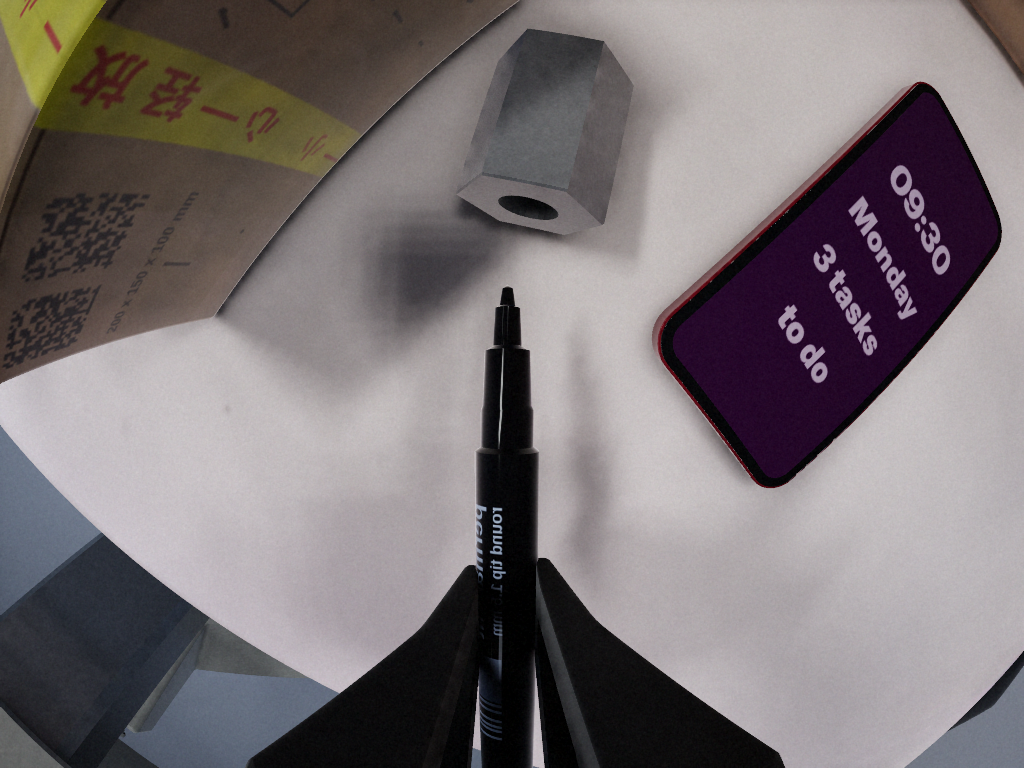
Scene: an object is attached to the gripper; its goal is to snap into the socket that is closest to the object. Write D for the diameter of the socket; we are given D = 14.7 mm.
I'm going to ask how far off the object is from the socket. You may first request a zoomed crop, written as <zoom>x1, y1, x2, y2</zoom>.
<zoom>360, 60, 760, 460</zoom>
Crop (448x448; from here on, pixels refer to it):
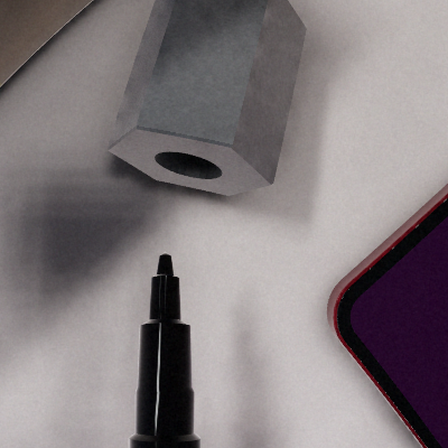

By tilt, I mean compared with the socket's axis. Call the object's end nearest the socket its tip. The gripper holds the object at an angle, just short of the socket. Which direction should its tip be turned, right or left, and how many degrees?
Right, 14 degrees

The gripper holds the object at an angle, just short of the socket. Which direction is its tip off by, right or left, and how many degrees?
Left, 14 degrees

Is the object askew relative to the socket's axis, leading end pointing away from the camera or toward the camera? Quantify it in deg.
away, 5°

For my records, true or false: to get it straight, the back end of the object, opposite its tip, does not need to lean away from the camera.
False

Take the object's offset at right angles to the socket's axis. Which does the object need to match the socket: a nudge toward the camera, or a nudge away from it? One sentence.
It needs a nudge away from the camera.

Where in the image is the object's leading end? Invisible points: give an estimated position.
x=165, y=251

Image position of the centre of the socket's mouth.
x=188, y=165

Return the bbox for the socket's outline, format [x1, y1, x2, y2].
[154, 151, 222, 179]

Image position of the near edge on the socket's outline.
x=191, y=154

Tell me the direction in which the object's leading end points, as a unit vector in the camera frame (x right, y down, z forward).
[0.00, -1.00, 0.03]

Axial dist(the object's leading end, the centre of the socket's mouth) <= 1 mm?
no

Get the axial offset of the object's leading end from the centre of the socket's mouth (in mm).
19.9 mm

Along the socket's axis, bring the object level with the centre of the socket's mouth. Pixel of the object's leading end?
x=189, y=160

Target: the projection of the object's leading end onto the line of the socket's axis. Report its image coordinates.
x=165, y=254

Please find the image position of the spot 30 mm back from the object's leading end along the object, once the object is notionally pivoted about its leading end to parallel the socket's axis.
x=128, y=396
